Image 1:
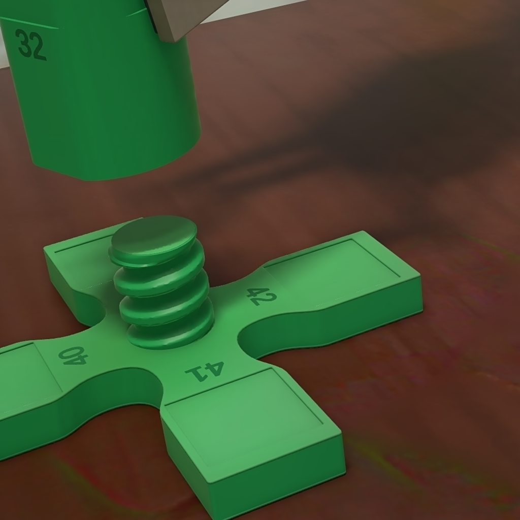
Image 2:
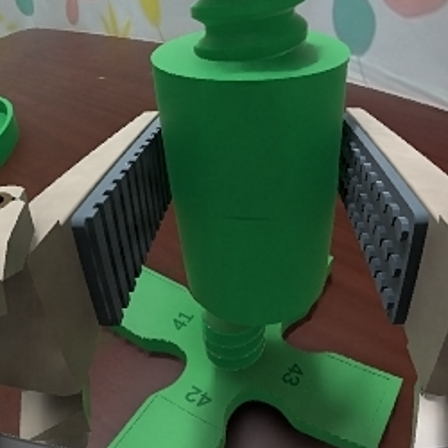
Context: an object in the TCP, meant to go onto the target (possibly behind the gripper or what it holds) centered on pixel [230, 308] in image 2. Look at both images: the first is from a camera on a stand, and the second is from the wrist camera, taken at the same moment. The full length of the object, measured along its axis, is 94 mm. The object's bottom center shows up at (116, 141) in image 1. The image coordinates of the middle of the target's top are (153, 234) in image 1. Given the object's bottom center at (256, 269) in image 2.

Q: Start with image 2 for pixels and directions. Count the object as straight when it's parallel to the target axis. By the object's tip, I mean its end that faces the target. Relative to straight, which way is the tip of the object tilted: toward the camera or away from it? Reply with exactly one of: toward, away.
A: toward

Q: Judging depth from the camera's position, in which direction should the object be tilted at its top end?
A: Toward the camera's position

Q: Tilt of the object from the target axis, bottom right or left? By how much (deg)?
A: 1 degree right

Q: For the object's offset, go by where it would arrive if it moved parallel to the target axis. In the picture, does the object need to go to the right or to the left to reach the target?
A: It needs to go to the left.

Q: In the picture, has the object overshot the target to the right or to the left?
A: It has overshot to the right.

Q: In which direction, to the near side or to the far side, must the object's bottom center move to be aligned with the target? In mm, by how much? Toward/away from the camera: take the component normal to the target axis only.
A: 2.7 mm to the far side

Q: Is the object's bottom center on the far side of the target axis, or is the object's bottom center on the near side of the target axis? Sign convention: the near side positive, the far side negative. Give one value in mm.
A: 2.7

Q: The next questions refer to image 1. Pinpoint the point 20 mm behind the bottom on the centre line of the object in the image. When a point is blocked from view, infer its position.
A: (101, 65)

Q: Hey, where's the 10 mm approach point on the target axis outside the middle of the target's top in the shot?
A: (146, 198)

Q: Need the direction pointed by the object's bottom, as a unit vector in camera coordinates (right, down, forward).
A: [0.12, 0.86, 0.50]

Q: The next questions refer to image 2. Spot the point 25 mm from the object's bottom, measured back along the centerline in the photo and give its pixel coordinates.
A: (254, 204)

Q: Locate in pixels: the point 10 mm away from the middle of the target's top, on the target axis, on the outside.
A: (229, 290)

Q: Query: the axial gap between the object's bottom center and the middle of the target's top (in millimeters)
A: 22.9

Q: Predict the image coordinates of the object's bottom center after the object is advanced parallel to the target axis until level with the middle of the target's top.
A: (256, 313)

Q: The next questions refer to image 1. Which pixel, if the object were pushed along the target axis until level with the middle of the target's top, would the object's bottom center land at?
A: (132, 224)

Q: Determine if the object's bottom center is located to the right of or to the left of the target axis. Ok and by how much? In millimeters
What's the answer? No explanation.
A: 4.7 mm left

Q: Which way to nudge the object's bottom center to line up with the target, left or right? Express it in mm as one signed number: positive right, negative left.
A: 4.7
